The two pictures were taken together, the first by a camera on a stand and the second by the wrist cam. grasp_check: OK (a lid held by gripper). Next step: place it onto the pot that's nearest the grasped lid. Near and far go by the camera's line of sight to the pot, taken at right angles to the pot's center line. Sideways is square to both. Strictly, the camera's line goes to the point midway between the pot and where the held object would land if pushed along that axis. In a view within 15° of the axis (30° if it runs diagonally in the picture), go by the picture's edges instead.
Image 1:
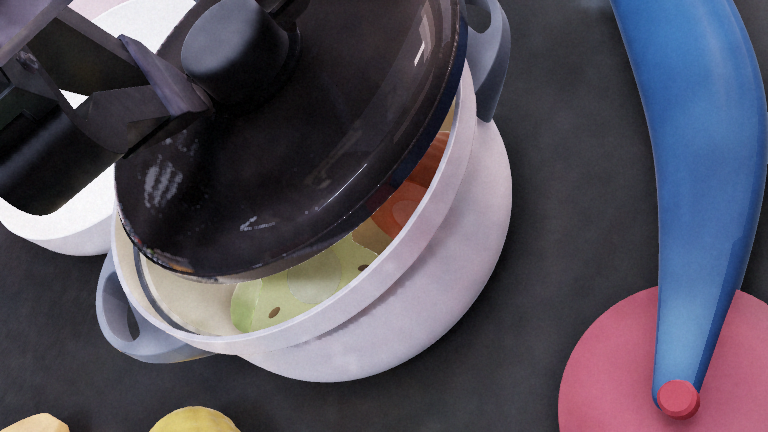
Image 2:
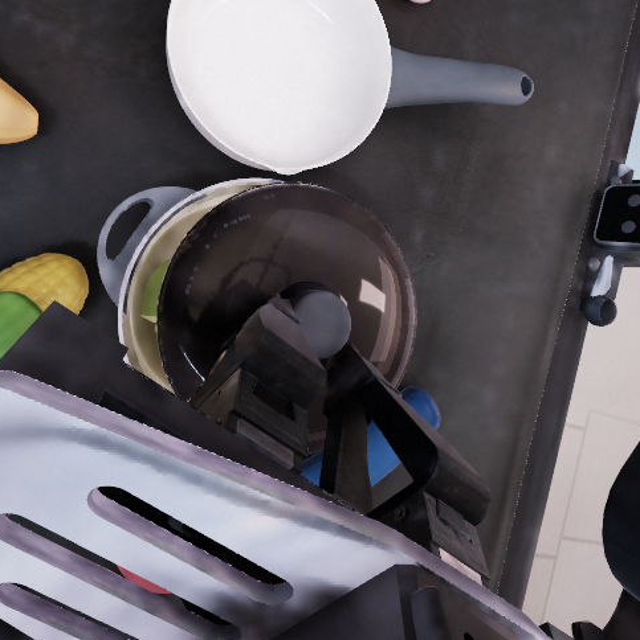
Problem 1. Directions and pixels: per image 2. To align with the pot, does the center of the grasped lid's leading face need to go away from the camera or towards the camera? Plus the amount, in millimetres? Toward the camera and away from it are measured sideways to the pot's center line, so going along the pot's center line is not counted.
Towards, 12 mm
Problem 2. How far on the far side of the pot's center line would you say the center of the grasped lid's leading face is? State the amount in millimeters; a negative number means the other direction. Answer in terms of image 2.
12
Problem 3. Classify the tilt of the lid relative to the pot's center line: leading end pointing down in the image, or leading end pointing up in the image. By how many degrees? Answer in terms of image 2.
Down, 2 degrees
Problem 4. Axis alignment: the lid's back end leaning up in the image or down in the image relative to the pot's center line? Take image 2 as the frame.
Up
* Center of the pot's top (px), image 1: (270, 144)
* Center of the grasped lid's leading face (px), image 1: (284, 99)
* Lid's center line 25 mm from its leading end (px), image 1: (228, 44)
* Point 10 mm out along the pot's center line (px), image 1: (249, 125)
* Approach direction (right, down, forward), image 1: [0.48, 0.46, 0.74]
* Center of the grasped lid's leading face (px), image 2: (294, 317)
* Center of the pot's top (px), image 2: (263, 315)
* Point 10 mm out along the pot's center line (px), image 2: (270, 317)
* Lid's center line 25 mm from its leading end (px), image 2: (316, 322)
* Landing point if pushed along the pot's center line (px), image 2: (291, 316)
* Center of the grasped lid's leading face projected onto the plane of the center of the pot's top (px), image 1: (291, 106)
